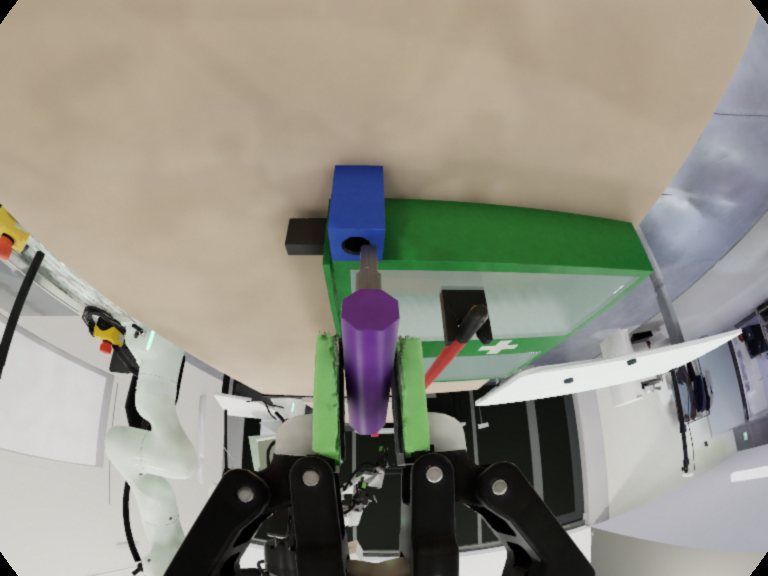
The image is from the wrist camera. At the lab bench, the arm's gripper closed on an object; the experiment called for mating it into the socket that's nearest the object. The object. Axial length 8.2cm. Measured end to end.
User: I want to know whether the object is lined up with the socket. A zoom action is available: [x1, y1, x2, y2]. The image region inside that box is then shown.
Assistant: [320, 220, 430, 330]
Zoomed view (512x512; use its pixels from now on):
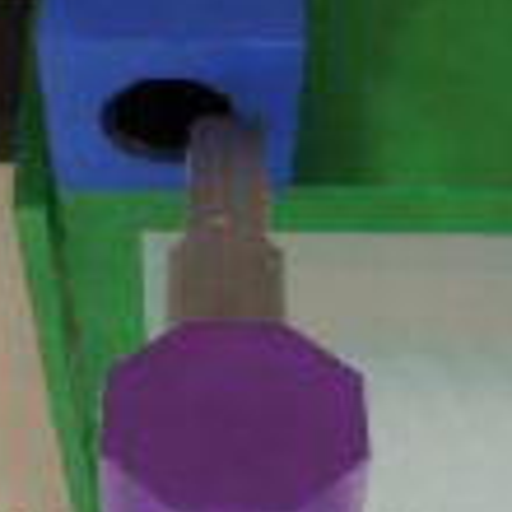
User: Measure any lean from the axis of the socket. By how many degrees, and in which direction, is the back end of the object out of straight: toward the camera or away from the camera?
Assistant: 18.8°, toward the camera
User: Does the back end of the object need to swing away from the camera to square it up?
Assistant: Yes
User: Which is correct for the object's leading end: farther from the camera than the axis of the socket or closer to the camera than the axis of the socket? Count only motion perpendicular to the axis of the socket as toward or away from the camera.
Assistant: closer
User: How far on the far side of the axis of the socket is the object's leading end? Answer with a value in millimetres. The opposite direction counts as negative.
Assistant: -2.9
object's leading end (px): (227, 138)
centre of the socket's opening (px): (170, 122)
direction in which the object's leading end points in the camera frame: [-0.03, -0.67, 0.74]
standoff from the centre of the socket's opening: 4.2 mm
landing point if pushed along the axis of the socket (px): (227, 107)
